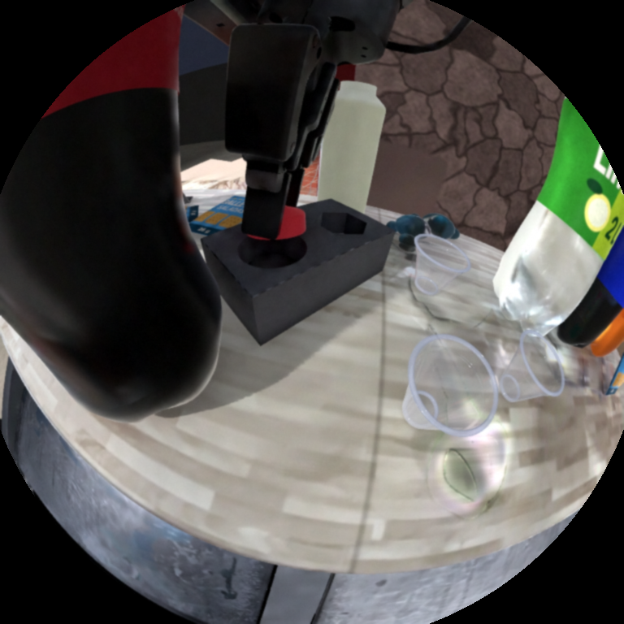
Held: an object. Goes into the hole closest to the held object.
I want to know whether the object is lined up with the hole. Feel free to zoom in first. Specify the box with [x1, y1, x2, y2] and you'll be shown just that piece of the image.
[180, 170, 330, 320]
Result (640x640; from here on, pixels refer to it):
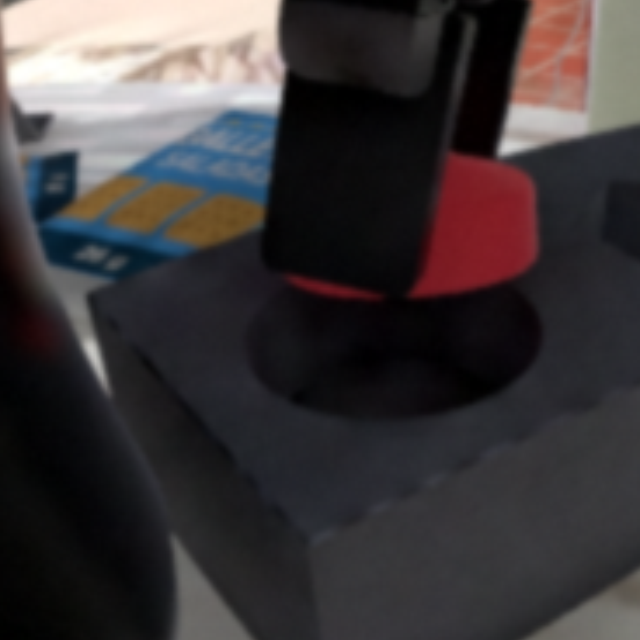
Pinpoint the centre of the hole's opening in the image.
(393, 328)
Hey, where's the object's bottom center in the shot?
(409, 256)
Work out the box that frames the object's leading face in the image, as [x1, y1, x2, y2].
[282, 222, 537, 299]
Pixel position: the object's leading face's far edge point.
(408, 223)
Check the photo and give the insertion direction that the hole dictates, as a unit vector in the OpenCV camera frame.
[-0.08, 0.66, 0.75]
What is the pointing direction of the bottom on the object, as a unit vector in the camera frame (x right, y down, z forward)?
[-0.02, 0.79, 0.61]
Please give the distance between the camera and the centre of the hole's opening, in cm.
14.4 cm
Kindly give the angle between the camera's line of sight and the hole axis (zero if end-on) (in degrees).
58
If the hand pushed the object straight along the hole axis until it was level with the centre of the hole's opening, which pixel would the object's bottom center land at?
(409, 277)
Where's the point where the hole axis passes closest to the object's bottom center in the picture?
(392, 306)
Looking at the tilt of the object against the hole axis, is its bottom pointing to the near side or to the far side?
Near side
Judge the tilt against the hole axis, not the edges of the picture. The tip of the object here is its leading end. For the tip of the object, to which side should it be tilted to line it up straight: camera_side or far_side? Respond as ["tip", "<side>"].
["tip", "far_side"]
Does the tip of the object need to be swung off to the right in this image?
No.
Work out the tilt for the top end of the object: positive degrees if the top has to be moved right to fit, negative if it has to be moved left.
+2°
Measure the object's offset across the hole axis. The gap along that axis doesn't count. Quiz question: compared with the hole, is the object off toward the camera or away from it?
Away from it
